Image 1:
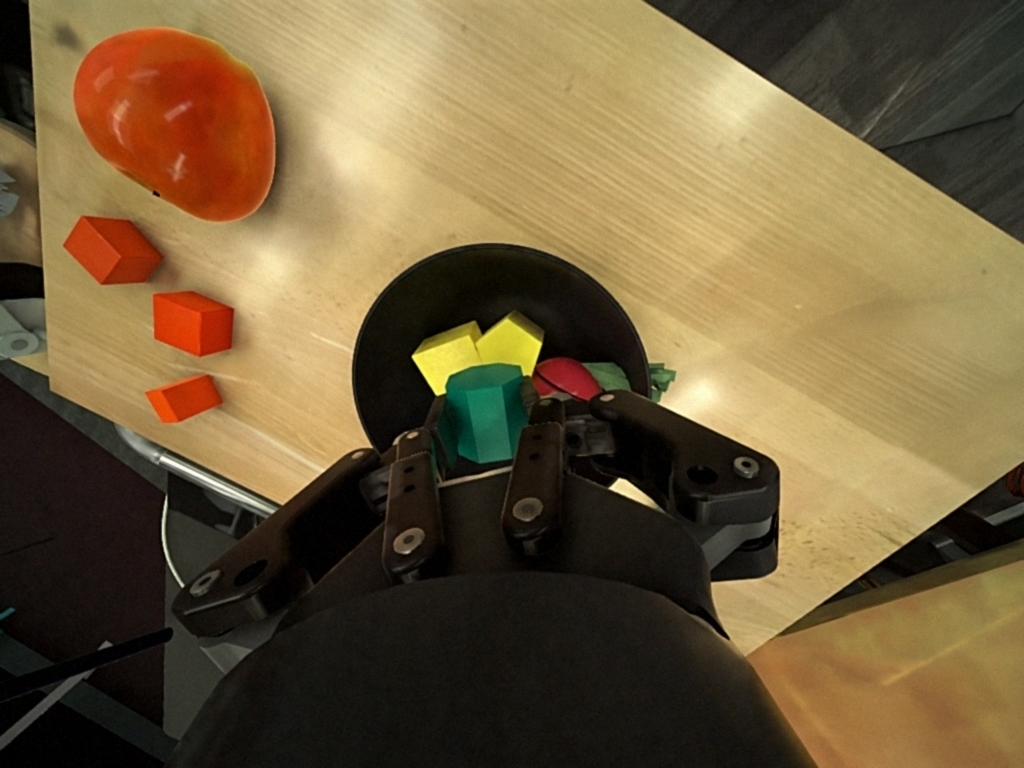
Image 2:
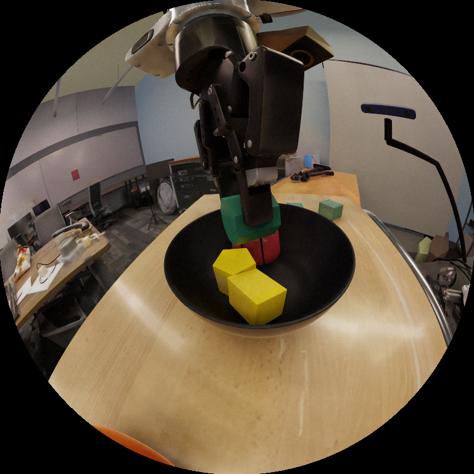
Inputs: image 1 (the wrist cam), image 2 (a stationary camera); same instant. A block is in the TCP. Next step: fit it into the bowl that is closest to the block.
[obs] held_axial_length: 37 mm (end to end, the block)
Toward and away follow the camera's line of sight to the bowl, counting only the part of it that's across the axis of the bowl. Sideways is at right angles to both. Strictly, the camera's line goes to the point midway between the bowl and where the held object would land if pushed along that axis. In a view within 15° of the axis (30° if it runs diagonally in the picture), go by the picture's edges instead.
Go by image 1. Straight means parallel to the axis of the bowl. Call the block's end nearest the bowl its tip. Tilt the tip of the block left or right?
Right

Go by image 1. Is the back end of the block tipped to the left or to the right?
right

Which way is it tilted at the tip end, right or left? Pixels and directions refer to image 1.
left

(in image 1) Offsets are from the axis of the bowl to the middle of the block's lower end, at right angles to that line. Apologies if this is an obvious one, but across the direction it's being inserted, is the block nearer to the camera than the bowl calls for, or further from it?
nearer

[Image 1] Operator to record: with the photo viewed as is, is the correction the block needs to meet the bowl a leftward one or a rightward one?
Rightward

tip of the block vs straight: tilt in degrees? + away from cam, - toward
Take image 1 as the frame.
+5°

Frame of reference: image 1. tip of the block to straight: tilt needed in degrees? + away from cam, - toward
-5°

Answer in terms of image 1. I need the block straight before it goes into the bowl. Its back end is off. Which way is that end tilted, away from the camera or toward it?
Toward the camera.
